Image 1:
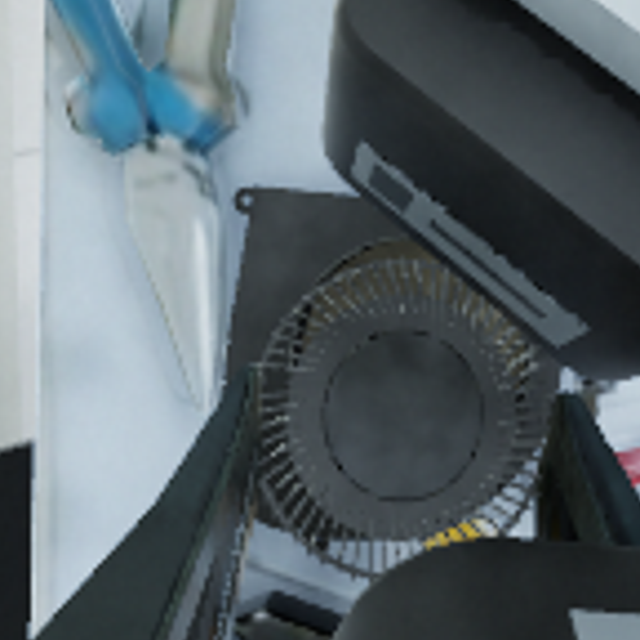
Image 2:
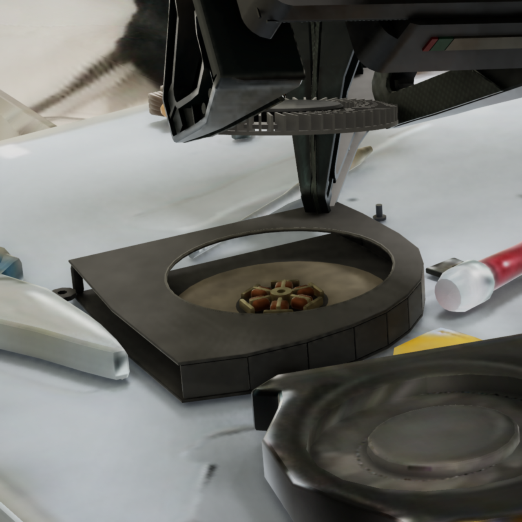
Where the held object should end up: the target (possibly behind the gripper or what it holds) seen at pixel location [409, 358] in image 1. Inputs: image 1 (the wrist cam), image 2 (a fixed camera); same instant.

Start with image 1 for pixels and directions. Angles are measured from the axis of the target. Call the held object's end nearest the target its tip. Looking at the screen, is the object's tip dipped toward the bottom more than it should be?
Yes
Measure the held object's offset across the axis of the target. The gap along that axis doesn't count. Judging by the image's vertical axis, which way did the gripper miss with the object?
Down
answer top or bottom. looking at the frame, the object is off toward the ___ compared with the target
bottom
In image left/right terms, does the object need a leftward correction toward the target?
Yes
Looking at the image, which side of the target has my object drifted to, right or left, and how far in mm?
Right, 3 mm
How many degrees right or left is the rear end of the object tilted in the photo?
9° right.
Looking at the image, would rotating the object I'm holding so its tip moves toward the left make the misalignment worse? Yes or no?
Yes
